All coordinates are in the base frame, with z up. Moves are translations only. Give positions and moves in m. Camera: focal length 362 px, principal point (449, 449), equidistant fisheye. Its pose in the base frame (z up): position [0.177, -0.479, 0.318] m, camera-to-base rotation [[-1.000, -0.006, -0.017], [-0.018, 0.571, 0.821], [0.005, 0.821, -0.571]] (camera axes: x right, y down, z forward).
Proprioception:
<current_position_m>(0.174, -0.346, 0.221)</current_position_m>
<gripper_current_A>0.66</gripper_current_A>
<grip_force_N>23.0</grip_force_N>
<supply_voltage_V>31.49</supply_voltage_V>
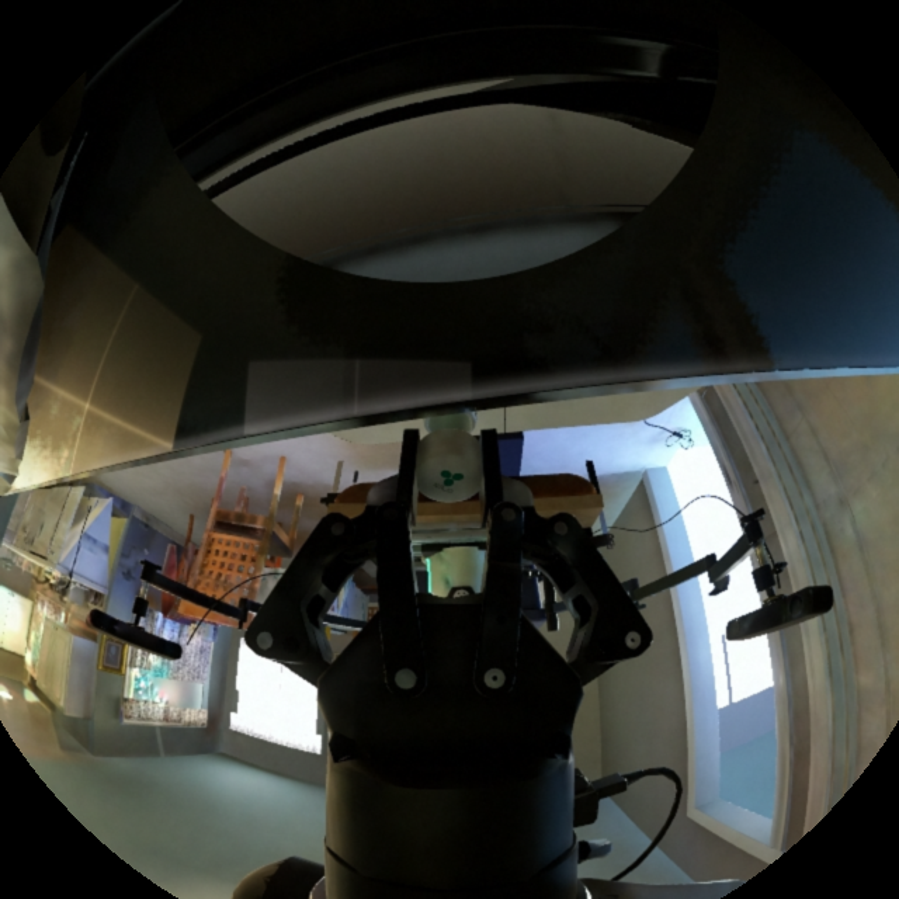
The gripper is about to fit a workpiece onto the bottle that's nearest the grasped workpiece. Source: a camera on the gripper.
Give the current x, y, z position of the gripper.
(0.174, -0.346, 0.221)
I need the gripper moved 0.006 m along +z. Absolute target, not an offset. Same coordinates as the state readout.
(0.174, -0.346, 0.227)
